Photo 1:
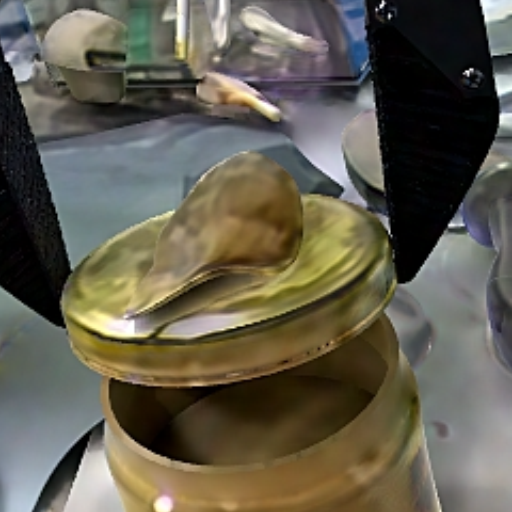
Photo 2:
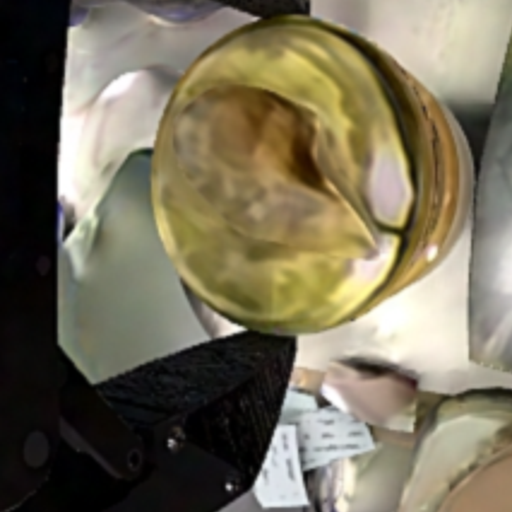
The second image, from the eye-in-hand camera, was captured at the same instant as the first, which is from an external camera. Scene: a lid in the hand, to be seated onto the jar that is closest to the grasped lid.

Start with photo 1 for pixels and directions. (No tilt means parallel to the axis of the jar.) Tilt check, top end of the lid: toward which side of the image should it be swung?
Left

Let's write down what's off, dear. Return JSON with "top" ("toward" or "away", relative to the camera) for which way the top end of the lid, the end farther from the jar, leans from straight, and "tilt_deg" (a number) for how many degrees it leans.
{"top": "away", "tilt_deg": 9}

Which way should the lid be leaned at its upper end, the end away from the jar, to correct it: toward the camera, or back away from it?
Toward the camera

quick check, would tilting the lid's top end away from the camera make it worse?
yes
